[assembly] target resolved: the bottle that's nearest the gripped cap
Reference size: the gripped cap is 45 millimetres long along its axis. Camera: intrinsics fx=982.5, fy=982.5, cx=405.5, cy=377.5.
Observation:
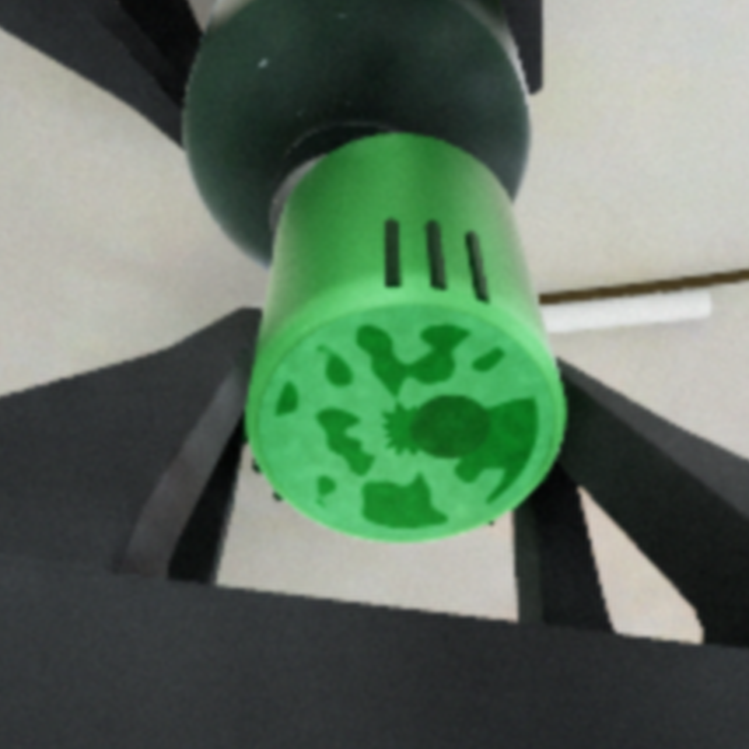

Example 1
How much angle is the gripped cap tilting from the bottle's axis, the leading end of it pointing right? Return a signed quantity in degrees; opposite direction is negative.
-0.5
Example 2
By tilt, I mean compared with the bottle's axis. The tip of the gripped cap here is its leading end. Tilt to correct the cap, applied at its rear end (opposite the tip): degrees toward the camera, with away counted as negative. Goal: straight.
-4.8°
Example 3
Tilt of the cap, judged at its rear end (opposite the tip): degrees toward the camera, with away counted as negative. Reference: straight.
4.8°
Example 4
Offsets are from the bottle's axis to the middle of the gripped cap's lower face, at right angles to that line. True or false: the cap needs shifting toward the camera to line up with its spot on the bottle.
True
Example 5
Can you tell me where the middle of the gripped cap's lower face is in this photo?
(398, 248)
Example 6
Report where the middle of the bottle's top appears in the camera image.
(353, 230)
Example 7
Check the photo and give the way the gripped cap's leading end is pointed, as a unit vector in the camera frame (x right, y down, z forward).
[-0.03, -0.57, 0.82]
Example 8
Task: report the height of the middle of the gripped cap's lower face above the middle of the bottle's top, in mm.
2.6 mm
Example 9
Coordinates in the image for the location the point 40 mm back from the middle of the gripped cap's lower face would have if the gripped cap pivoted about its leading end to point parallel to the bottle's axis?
(401, 426)
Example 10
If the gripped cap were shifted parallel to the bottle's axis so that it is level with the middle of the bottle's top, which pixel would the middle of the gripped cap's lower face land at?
(398, 239)
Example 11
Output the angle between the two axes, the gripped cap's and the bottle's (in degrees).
4.8°
